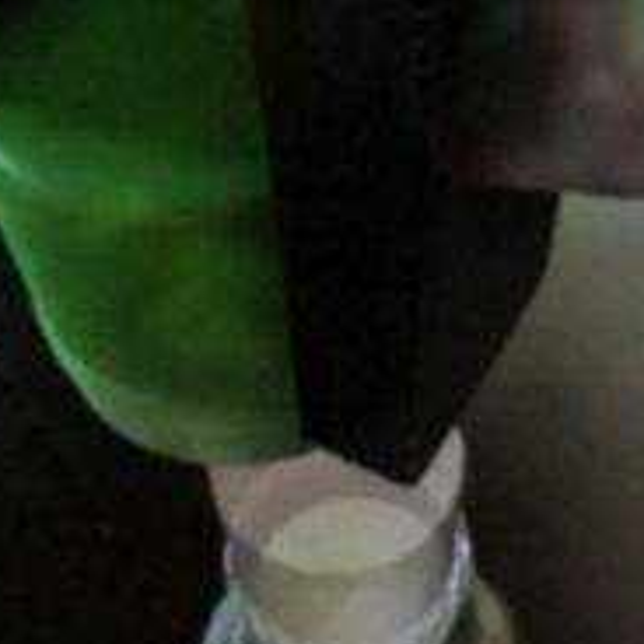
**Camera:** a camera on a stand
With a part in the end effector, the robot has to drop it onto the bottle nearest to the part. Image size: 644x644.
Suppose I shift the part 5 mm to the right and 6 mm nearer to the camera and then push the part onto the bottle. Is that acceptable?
Not yet. Tilt the part's back end 3 degrees nearer to the camera, pivoting on its bottom. Then make that move, and guide it straight on.
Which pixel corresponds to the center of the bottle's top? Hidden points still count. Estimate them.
(339, 456)
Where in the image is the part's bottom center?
(249, 321)
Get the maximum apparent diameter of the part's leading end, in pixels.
352 px
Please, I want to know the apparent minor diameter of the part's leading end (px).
268 px
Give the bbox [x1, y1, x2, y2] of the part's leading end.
[68, 198, 420, 467]
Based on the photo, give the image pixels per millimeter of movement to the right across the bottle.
12.3
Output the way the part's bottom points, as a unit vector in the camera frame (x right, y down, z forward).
[-0.09, 0.53, 0.84]
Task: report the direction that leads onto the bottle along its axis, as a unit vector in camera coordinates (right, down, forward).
[-0.10, 0.48, 0.87]
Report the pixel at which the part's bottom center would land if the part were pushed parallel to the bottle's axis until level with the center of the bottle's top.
(268, 409)
